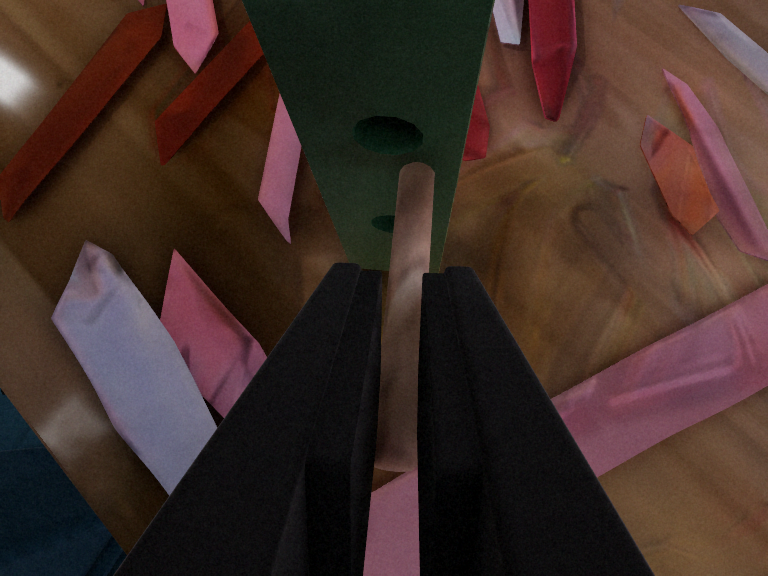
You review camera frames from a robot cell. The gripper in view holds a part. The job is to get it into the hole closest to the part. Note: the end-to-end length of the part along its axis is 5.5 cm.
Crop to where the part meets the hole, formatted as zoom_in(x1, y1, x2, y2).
zoom_in(270, 60, 530, 320)
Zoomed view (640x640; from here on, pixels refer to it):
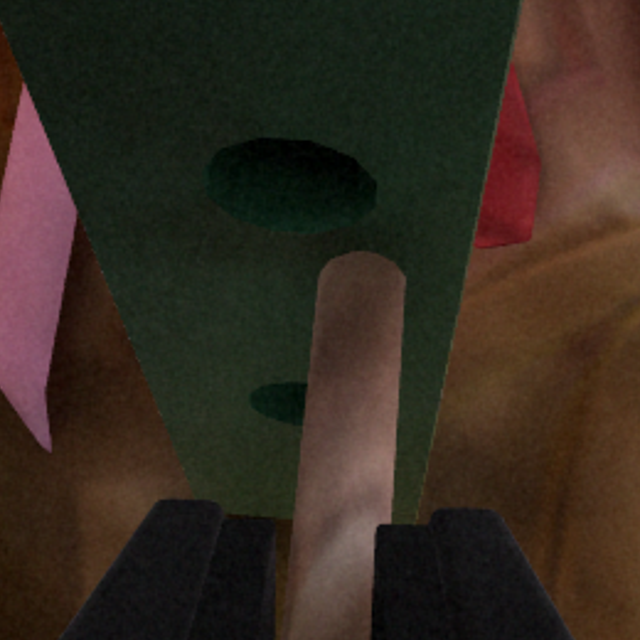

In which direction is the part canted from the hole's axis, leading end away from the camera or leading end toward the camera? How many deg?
away, 15°

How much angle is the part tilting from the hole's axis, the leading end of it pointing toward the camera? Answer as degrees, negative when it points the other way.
-15

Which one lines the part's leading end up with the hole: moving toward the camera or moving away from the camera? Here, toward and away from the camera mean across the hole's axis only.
toward

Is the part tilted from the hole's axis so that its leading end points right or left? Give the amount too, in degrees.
0°

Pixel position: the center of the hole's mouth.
[289, 188]

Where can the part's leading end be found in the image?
[362, 276]

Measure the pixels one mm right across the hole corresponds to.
13.7

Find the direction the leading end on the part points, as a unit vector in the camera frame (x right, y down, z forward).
[0.09, -0.87, 0.49]

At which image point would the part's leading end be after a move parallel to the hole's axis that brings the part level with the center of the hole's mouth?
[365, 248]

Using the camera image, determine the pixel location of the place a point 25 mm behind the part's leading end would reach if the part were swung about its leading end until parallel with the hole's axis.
[332, 585]
